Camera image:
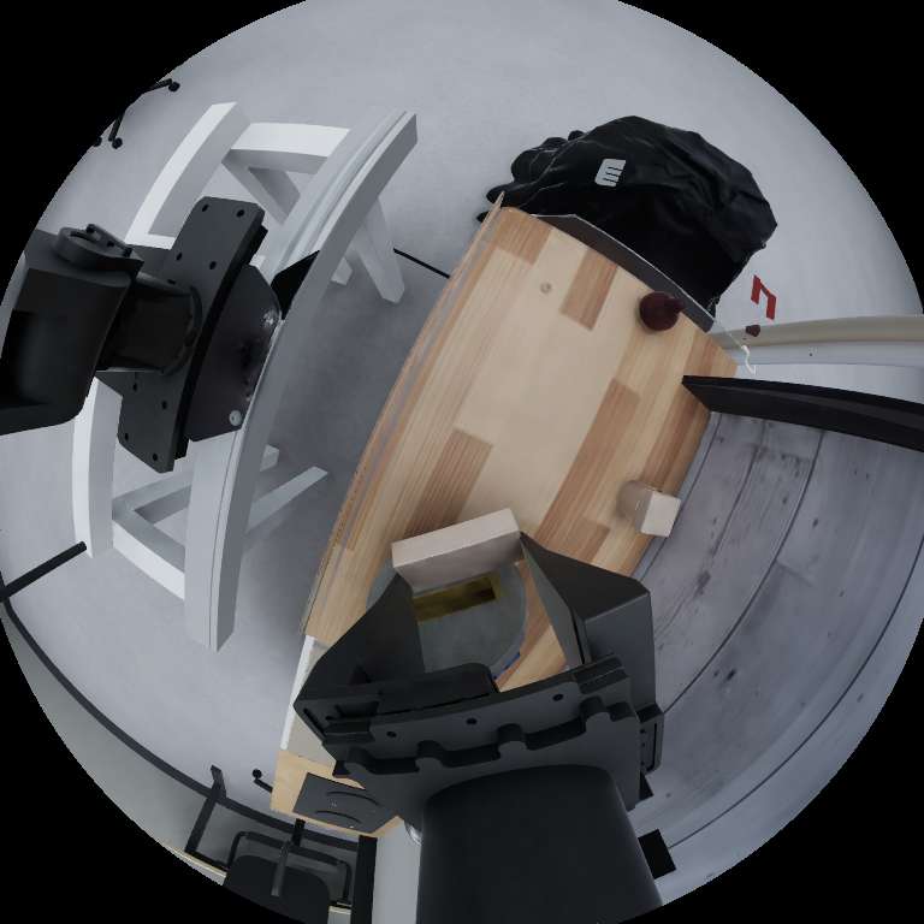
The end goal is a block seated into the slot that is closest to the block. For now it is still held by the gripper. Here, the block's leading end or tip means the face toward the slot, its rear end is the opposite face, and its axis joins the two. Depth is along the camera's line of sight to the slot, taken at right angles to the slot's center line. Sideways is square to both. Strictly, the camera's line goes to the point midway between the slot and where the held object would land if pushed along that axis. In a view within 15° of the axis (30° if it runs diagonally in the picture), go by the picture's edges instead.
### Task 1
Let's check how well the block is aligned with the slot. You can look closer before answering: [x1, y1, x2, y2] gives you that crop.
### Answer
[360, 420, 670, 730]
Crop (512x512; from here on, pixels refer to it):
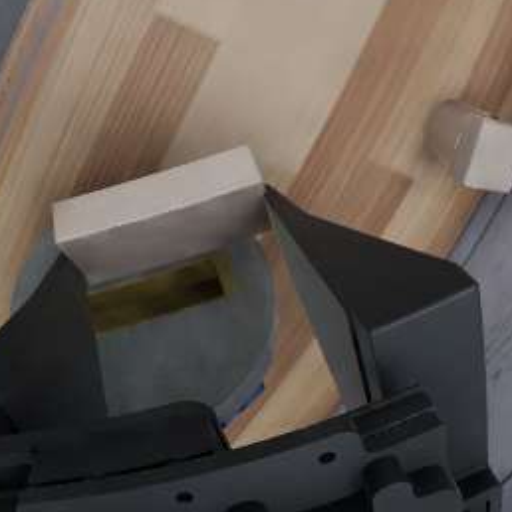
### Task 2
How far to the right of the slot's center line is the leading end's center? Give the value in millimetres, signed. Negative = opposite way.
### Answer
+22.5
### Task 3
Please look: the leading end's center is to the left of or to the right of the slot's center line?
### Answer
right
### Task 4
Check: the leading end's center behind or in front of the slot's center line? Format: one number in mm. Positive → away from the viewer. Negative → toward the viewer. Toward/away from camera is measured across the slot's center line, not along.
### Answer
+0.2
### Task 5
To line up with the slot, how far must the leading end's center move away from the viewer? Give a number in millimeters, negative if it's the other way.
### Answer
-0.2
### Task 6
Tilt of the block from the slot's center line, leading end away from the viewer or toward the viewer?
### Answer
toward
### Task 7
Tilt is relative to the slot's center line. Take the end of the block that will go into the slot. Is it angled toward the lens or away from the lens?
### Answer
Toward the lens
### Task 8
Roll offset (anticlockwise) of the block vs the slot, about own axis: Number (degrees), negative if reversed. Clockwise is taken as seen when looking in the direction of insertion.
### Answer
-1
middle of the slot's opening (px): (134, 302)
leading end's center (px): (176, 242)
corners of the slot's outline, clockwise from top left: (50, 305), (212, 257), (224, 295), (56, 343)
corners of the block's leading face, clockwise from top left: (84, 249), (259, 195), (273, 231), (89, 286)
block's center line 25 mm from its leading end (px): (156, 200)
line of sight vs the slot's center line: 25 degrees
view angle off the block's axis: 31 degrees
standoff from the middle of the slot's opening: 20.4 mm
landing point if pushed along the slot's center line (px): (188, 266)
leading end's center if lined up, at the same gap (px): (116, 281)
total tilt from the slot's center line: 3 degrees
